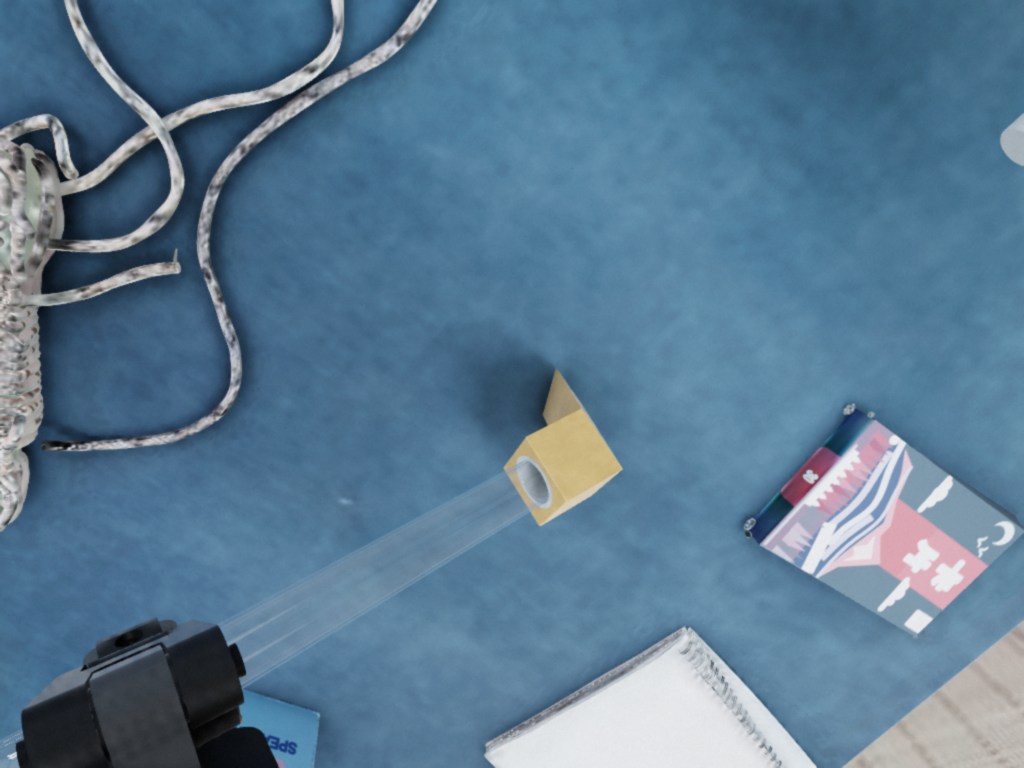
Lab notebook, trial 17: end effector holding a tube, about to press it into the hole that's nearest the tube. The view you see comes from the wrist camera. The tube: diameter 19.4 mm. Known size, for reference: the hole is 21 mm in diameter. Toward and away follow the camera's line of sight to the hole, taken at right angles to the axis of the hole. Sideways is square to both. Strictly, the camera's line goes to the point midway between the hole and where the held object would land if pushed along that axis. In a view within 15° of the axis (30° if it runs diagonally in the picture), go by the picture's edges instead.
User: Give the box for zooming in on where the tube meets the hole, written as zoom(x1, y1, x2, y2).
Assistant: zoom(340, 350, 610, 620)
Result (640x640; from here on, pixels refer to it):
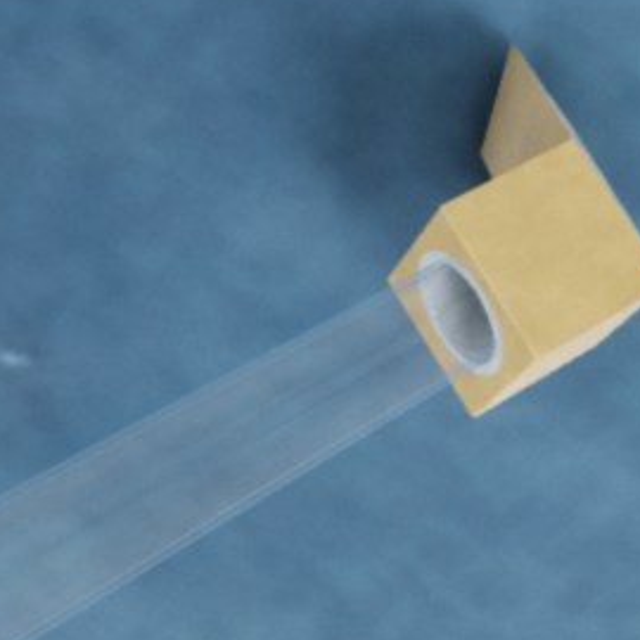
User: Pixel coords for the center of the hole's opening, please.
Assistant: x=458, y=313
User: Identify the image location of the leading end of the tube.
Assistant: x=468, y=306
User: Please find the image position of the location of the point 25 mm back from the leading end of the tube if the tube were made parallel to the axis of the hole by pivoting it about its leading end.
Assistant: x=353, y=370
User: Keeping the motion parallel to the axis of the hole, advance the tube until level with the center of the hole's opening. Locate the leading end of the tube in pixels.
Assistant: x=482, y=299
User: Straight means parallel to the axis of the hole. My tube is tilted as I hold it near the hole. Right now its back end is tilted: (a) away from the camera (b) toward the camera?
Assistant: b
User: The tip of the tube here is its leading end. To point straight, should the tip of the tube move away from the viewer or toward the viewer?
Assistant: toward
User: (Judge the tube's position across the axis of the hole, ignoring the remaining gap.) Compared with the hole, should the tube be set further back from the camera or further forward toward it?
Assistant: Further back
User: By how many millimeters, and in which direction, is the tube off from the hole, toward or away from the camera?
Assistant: 11.1 mm toward the camera
